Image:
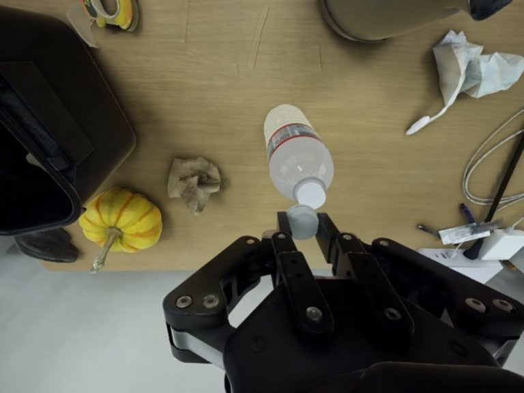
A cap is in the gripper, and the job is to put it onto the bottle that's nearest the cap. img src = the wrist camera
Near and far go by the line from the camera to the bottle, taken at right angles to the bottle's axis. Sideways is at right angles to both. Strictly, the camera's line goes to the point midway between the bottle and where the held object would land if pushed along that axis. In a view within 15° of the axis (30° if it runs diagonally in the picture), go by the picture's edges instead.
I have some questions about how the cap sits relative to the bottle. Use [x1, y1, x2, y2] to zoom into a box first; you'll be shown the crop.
[230, 150, 340, 260]
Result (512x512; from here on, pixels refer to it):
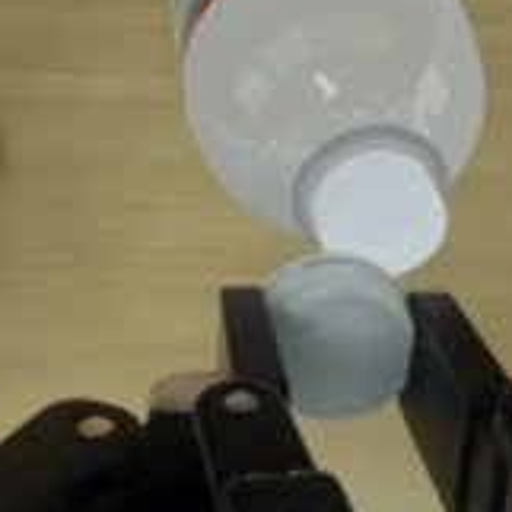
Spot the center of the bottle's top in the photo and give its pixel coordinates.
(383, 231)
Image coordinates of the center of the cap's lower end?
(327, 322)
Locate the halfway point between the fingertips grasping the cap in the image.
(330, 340)
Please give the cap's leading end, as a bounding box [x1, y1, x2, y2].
[248, 251, 407, 387]
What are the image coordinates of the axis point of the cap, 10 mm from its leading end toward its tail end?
(336, 353)
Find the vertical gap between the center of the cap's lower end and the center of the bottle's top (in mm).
8.8 mm
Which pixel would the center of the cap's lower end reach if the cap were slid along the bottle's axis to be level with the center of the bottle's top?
(318, 289)
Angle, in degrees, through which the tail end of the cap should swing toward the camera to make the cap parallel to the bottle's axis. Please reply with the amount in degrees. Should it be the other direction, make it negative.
-11
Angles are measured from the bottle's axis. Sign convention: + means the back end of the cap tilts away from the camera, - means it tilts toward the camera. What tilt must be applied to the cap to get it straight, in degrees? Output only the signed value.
+11
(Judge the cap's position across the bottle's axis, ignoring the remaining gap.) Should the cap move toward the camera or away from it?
toward
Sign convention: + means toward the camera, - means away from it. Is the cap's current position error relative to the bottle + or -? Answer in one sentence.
The error is -.
